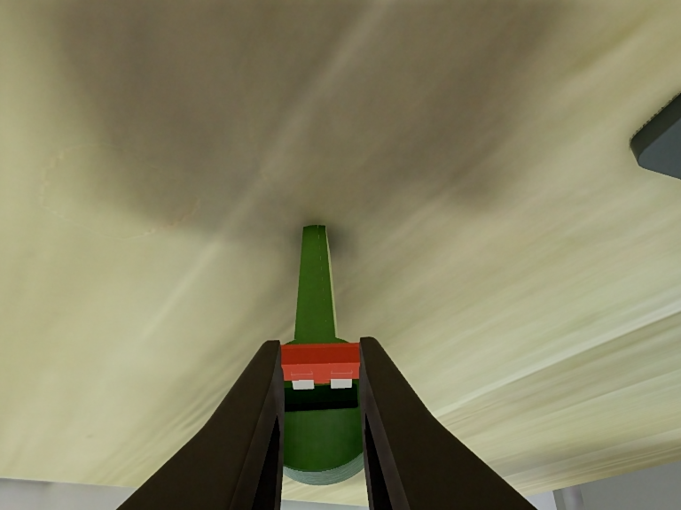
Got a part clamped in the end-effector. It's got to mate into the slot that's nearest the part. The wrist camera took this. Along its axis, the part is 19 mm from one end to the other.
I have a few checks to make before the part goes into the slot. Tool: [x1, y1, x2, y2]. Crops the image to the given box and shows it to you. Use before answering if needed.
[260, 280, 450, 470]
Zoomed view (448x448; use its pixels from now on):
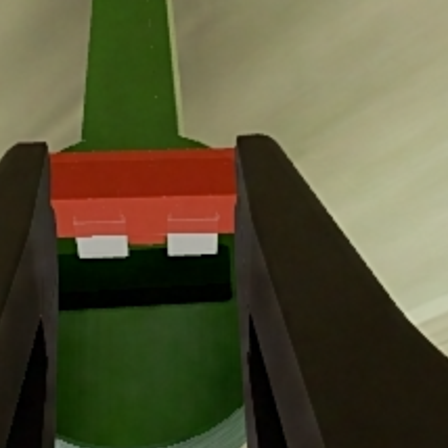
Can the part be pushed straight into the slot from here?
No. Tilt the part's rear end 5° left, pivoting on its leading end. Move the part 2.4 mm left and 1.4 mm to the near side. Then guide it straight in.
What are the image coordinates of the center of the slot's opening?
(130, 277)
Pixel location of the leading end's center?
(148, 253)
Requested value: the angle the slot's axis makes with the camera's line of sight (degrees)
20
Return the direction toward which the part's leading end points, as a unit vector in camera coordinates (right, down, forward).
[-0.01, 0.56, 0.83]
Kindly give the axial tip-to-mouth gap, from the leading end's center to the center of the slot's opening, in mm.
1.1
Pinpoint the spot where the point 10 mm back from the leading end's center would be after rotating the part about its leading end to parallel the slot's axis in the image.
(136, 215)
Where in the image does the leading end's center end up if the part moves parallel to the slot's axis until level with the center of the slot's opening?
(149, 257)
